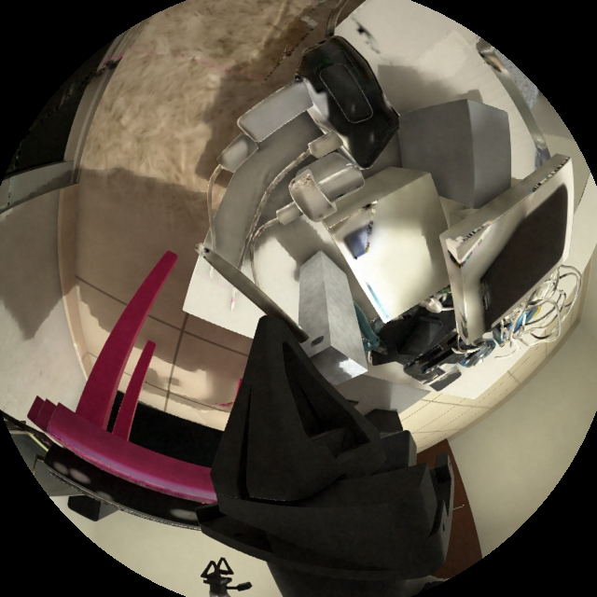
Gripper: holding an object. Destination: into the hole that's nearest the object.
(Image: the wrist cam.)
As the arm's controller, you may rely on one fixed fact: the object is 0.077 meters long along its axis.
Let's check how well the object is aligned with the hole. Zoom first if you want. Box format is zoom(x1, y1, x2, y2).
zoom(240, 290, 340, 390)
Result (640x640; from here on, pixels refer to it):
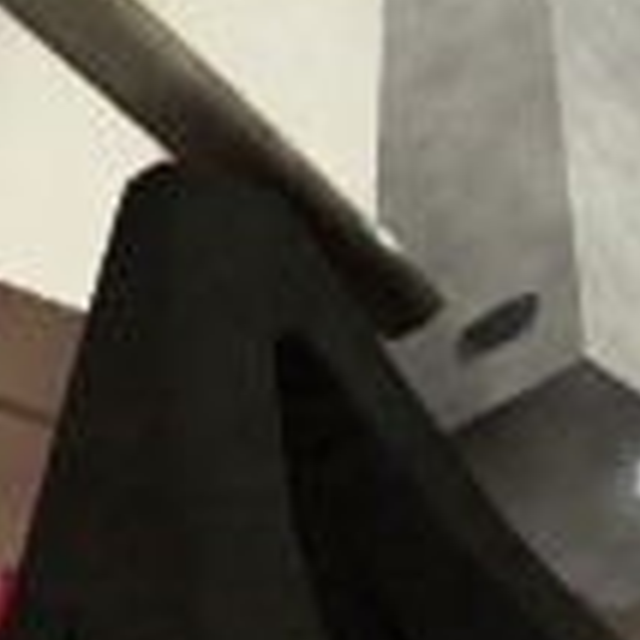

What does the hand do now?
Tilt the object's tail end 6° down in the image and 14° toward the camera, pivoting on its leading end. Shift the object 3.1 mm up in the image and 5.7 mm toward the camera. Then slide it straight in.

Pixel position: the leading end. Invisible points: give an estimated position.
x=425, y=325

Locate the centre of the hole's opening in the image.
x=496, y=327

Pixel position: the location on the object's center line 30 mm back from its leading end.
x=155, y=93

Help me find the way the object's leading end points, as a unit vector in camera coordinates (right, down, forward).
[0.73, 0.66, 0.20]

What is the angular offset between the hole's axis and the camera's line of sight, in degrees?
54°

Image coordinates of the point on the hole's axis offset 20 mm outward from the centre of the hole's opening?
x=318, y=206

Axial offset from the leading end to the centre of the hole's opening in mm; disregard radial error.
2.2 mm

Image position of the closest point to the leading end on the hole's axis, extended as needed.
x=479, y=315

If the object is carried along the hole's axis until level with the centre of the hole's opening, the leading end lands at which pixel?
x=443, y=336
